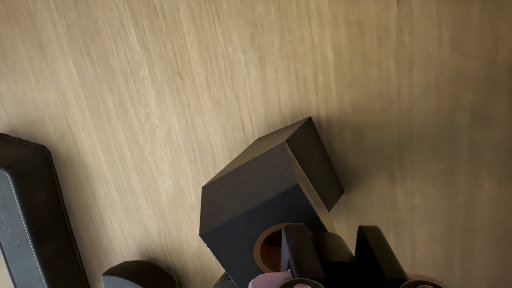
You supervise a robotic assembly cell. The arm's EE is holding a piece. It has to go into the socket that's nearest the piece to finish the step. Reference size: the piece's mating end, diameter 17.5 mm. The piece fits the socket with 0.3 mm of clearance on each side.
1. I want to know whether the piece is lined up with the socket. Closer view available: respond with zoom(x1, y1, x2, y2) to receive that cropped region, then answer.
zoom(220, 68, 440, 288)
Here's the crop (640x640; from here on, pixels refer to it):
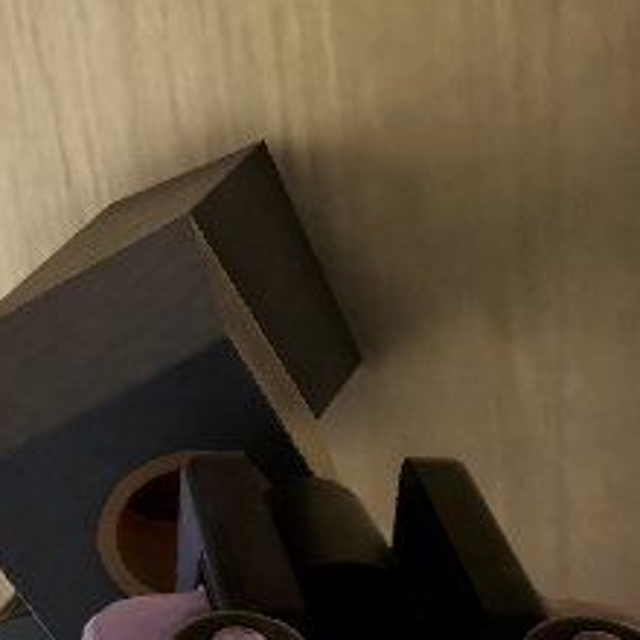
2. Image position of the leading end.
(305, 538)
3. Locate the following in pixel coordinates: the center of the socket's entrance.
(192, 533)
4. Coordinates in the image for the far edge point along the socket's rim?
(209, 594)
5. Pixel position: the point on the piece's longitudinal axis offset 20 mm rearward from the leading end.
(336, 631)
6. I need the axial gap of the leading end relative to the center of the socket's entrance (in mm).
7.8 mm
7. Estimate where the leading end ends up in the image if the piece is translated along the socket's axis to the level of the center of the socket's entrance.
(293, 500)
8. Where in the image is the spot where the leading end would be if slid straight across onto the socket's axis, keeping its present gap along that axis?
(200, 571)
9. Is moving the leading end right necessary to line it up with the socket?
No
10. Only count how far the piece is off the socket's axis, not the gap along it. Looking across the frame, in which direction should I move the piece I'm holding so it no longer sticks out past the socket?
To the left.
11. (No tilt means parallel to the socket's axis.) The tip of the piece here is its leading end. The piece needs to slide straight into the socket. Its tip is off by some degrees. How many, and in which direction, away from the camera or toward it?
7 degrees, away from the camera.
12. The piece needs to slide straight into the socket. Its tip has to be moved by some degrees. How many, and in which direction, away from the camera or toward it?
7 degrees, toward the camera.
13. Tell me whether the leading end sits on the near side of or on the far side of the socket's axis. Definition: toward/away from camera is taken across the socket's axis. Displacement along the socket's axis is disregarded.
Near side
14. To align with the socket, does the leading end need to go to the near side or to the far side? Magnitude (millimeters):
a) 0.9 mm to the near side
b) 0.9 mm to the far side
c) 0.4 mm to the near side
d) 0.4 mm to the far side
b
